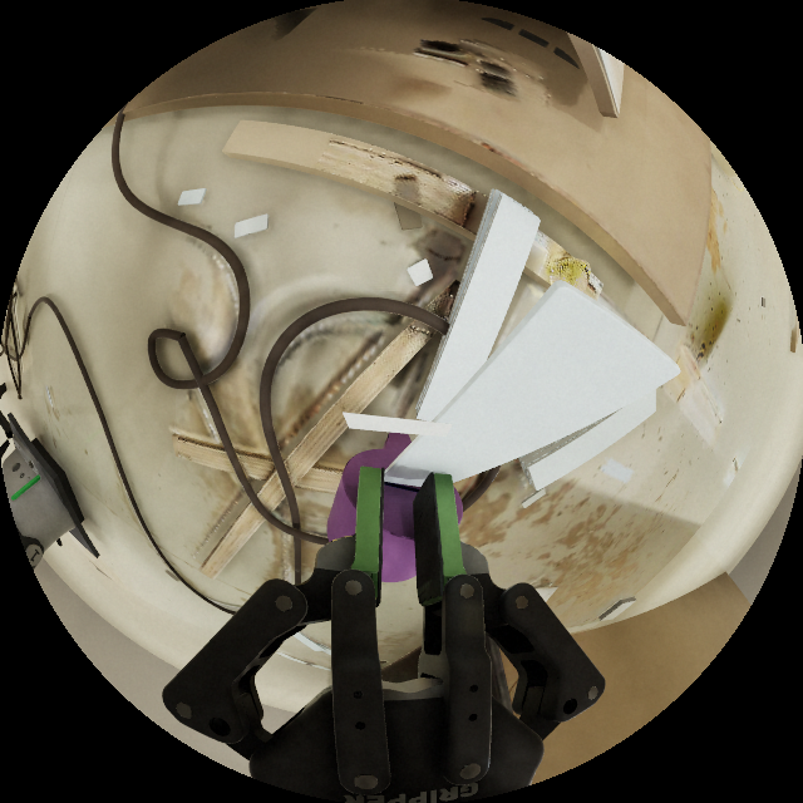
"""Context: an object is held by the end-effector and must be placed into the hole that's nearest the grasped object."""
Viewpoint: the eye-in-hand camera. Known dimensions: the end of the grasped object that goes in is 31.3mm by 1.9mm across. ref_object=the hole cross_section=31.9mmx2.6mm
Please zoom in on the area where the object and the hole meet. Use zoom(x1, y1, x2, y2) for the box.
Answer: zoom(290, 280, 580, 570)
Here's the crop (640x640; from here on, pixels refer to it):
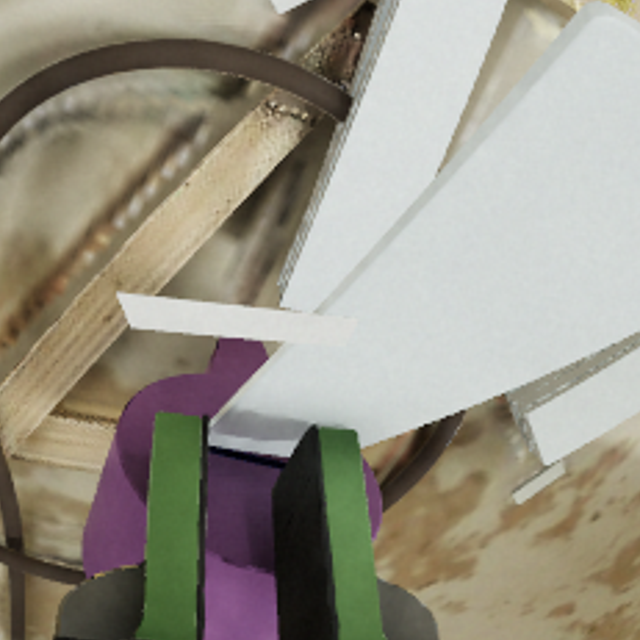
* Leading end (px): [260, 449]
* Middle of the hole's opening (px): [256, 459]
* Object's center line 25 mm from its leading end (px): [293, 431]
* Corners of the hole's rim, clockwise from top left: [189, 440], [318, 469], [320, 477], [189, 447]
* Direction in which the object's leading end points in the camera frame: [-0.23, 0.41, 0.88]
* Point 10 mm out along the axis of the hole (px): [273, 428]
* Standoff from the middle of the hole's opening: 1.8 mm
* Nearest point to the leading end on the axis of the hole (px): [259, 454]
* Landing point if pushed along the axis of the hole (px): [257, 455]
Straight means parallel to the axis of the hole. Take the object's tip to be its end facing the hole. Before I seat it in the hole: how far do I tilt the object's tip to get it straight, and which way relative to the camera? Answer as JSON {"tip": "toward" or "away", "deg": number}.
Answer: {"tip": "toward", "deg": 39.0}
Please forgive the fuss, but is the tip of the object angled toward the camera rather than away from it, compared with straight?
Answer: No
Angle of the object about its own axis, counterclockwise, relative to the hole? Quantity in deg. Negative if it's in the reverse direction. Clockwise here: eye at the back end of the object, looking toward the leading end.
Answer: 2.3
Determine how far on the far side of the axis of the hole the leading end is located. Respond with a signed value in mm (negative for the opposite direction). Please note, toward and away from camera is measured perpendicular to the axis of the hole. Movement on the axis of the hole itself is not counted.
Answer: 1.8
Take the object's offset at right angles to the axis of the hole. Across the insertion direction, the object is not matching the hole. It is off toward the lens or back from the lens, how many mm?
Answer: Back from the lens, 1.8 mm.
